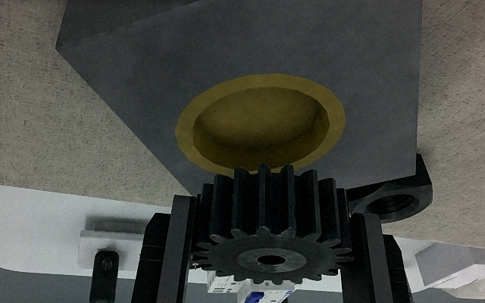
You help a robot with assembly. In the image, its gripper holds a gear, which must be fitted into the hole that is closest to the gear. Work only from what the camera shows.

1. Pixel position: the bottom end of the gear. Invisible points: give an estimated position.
(271, 203)
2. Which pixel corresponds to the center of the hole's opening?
(260, 134)
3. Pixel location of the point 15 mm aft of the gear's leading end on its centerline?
(271, 245)
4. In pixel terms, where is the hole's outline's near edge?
(254, 87)
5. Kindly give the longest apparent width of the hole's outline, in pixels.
139
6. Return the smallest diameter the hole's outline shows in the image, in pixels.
83
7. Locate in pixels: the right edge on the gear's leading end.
(347, 202)
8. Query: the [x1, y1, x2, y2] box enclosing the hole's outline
[191, 86, 329, 170]
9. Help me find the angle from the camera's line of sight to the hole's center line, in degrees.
54
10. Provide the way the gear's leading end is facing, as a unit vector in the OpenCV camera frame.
[0.04, -0.83, 0.56]
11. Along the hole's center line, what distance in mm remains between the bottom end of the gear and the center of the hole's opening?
28 mm
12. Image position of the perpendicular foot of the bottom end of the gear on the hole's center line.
(268, 200)
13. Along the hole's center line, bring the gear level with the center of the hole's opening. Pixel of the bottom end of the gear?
(263, 137)
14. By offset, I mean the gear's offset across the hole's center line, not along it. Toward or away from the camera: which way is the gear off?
Away from the camera
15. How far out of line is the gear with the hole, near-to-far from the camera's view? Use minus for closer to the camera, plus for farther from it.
+2 mm
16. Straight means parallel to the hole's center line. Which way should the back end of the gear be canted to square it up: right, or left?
It should be canted right.
